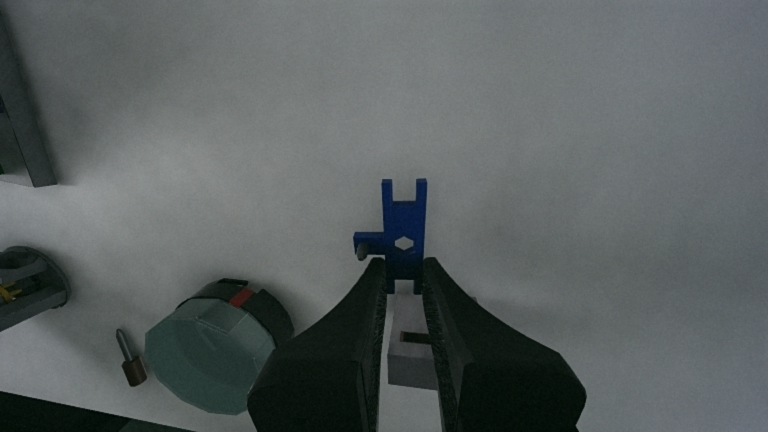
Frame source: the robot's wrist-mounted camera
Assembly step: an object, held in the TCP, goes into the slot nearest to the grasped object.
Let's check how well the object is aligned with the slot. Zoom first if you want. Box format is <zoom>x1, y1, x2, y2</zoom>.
<zoom>260, 110, 510, 360</zoom>
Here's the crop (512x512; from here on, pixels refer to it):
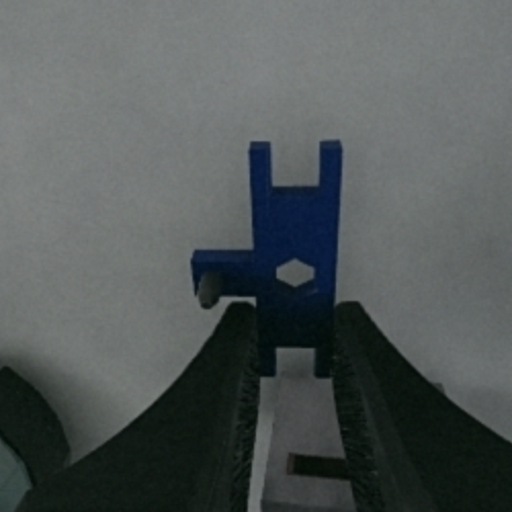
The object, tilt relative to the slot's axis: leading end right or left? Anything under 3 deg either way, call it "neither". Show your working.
Leading end at [294, 371]
50 mm back along its center line: [295, 197]
If it were straight, that would be at [295, 181]
The difference has a component of 1.8 px right
At about 4.67 px/mm, that's 1.8 / 4.67 = 0.4 mm
Its rear end leans asin(0.4 / 50) = 0° that way
Answer: neither
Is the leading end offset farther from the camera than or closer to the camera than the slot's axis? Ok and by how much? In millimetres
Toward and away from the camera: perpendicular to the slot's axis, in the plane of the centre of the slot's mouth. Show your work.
Leading end at [294, 371], slot at [330, 467]
Gap along the axis ≈ 26.3 mm
Pushed straight in, it lands at [294, 452]
Its miss has a component of 12.6 px farther from the camera
Scale that way ≈ 2.94 px/mm
Offset = 12.6 / 2.94 = 4.3 mm
Answer: 4.3 mm farther
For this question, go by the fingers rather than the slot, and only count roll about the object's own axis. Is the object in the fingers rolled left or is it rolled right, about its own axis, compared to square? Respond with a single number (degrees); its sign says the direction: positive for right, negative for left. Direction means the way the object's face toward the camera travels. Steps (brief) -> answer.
Across its leading end, its midline runs from [259, 370] to [330, 371]
Square in the fingers, that would run from [259, 371] to [330, 371]
So it's rolled about 1° left
Answer: -1
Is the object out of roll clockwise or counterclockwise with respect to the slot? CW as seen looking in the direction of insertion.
Counterclockwise
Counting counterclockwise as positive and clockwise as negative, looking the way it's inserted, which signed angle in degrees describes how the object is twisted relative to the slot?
5°
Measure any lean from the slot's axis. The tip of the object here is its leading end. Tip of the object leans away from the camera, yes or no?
Yes
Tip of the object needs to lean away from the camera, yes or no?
No
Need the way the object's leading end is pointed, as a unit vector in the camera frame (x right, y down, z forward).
[0.04, 0.87, 0.50]
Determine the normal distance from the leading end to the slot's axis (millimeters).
10.4
